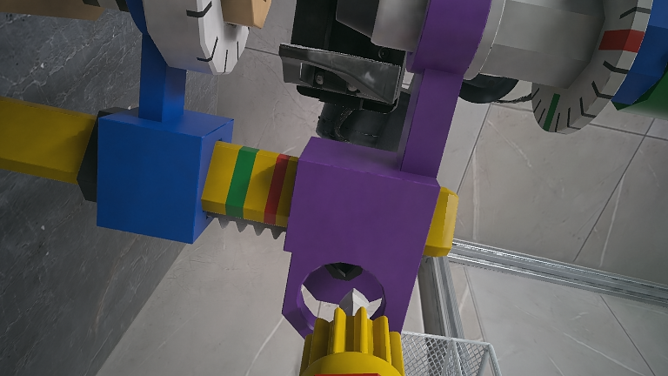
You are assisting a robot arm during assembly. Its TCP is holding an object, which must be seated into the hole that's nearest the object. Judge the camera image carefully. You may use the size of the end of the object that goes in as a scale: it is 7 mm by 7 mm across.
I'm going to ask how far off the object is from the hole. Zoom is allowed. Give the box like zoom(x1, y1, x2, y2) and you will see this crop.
zoom(240, 180, 430, 370)
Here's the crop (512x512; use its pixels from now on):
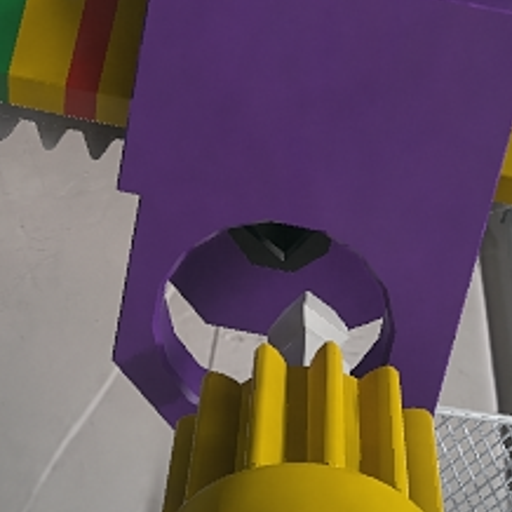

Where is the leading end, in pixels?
(308, 310)

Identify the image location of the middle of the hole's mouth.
(282, 223)

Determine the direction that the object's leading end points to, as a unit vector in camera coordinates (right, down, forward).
[0.05, -0.39, 0.92]

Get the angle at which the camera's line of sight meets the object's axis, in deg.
37°

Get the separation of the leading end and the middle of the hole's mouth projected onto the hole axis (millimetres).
30.0 mm

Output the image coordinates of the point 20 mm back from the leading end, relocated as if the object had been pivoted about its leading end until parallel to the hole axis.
(304, 412)

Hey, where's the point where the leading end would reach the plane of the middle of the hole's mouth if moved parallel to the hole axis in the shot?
(312, 199)

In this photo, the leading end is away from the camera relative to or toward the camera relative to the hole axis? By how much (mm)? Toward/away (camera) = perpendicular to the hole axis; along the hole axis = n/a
Toward, 4.1 mm

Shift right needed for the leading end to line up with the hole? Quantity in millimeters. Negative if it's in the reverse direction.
-4.1

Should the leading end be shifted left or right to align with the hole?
Left

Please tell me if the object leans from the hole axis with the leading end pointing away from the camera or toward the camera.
Toward

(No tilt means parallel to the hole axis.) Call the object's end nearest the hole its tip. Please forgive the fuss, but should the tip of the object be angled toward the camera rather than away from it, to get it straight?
No

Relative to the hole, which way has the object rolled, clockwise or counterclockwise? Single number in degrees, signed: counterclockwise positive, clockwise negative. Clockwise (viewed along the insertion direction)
+1
